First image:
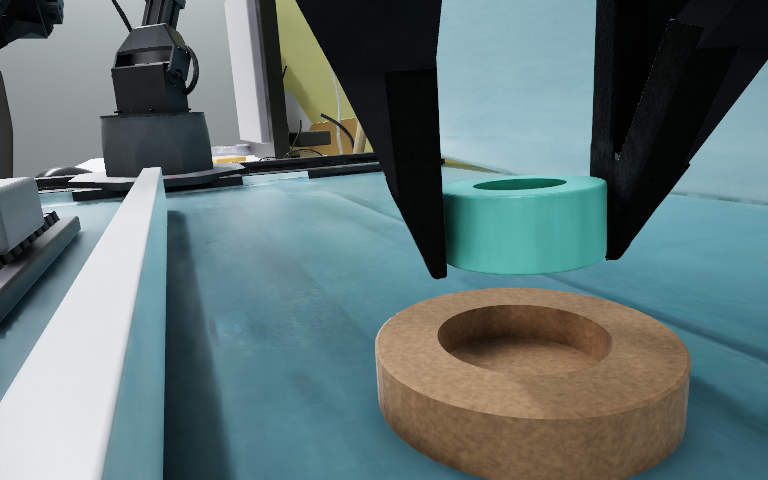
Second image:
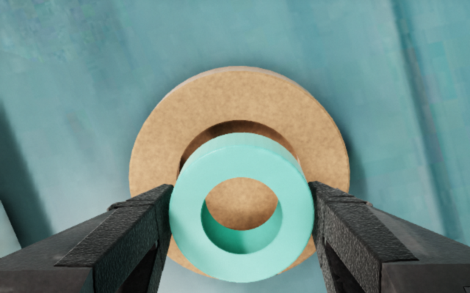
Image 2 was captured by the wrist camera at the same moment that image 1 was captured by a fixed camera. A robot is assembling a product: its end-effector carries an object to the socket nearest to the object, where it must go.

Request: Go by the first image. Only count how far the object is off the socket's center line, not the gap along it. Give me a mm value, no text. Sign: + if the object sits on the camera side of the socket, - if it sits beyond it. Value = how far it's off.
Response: -2.3
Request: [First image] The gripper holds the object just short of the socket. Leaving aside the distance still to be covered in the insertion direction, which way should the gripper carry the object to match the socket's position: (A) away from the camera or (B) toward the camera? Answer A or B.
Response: B
